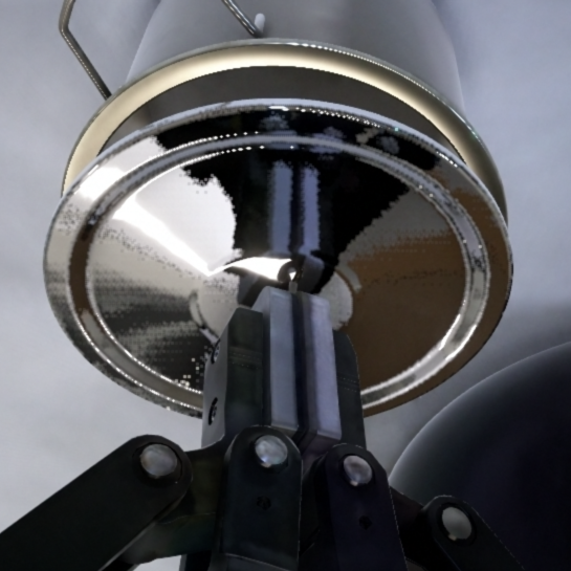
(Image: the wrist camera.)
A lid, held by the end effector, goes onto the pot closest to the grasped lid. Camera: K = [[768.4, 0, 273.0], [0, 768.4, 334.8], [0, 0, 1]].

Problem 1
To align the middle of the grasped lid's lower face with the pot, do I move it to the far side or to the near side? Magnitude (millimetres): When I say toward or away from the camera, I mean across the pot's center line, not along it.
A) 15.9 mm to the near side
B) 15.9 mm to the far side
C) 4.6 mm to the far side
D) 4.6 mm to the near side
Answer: D

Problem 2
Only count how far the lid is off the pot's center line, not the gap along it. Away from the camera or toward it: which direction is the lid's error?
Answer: Away from the camera.

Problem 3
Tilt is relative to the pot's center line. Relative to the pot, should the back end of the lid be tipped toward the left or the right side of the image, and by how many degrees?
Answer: Toward the left side, 3.7 degrees

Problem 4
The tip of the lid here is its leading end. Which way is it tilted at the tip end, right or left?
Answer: left

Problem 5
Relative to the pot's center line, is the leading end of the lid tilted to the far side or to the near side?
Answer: near side

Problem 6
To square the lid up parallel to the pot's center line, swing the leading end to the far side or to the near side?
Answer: far side
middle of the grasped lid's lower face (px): (277, 296)
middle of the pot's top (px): (280, 252)
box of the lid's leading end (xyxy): [45, 99, 510, 420]
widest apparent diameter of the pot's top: 449 px
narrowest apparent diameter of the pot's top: 347 px
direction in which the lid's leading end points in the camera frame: [0.01, -0.77, 0.64]
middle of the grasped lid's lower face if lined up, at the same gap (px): (277, 280)
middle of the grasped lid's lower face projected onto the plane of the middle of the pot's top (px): (280, 268)
